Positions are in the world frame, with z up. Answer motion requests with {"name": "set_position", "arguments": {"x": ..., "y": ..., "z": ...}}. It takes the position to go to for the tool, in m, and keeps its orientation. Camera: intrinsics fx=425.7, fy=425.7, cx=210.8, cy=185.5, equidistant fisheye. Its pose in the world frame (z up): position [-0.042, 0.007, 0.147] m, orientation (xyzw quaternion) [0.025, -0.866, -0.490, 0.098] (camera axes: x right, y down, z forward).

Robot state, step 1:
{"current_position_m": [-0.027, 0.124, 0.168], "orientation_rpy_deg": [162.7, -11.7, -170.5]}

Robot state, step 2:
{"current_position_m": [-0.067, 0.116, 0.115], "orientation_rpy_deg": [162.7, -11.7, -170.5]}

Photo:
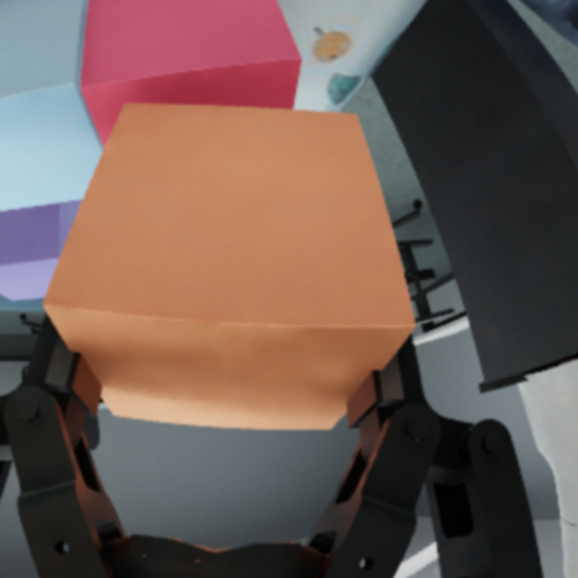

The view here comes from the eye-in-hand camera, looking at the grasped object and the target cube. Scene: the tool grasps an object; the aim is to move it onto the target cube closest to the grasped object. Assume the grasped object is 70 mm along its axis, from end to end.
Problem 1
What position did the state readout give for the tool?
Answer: [-0.067, 0.116, 0.115]
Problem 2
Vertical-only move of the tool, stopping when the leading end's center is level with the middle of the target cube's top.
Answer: {"name": "set_position", "arguments": {"x": -0.067, "y": 0.116, "z": 0.090}}
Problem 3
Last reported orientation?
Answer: [162.7, -11.7, -170.5]
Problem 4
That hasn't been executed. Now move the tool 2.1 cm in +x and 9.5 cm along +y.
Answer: {"name": "set_position", "arguments": {"x": -0.046, "y": 0.211, "z": 0.115}}
